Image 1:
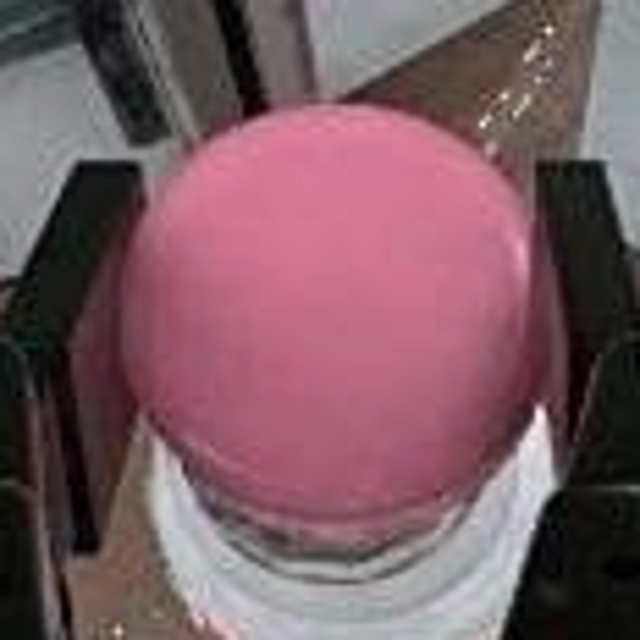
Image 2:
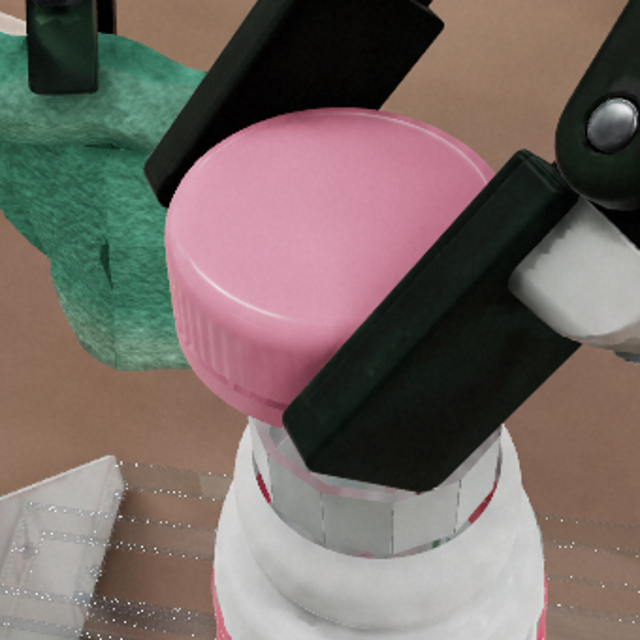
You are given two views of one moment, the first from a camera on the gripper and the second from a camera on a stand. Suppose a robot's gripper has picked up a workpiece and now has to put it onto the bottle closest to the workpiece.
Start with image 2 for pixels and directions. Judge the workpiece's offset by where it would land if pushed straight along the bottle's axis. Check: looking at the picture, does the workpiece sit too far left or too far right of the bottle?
Too far left

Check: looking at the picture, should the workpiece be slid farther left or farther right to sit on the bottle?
Farther right

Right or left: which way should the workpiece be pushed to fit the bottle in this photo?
It should be pushed to the right.

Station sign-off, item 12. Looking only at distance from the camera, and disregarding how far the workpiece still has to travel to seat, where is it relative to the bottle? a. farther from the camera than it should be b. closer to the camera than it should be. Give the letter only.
a

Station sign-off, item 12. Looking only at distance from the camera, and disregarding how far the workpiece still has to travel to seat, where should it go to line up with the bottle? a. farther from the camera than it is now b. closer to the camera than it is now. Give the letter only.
b

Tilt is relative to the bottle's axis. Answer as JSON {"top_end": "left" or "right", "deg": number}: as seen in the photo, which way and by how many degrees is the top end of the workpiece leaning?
{"top_end": "right", "deg": 2.0}

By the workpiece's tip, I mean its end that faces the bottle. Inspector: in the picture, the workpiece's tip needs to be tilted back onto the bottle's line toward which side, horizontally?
Right

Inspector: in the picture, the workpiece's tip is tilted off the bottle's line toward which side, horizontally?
Left
